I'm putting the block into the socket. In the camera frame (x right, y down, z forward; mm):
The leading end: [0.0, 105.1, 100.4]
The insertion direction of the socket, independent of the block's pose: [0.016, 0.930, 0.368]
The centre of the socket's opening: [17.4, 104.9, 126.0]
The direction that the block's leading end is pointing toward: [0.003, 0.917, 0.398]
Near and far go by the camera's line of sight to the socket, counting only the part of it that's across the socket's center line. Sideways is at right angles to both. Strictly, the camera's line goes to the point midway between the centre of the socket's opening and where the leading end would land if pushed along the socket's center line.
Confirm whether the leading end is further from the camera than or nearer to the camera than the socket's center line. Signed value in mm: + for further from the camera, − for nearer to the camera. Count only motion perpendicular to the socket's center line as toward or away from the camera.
-25.4
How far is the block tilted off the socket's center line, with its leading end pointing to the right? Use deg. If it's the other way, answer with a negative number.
-0.9
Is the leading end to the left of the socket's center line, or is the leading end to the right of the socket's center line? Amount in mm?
14.9 mm left
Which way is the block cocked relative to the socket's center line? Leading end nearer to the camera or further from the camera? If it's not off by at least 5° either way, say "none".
none
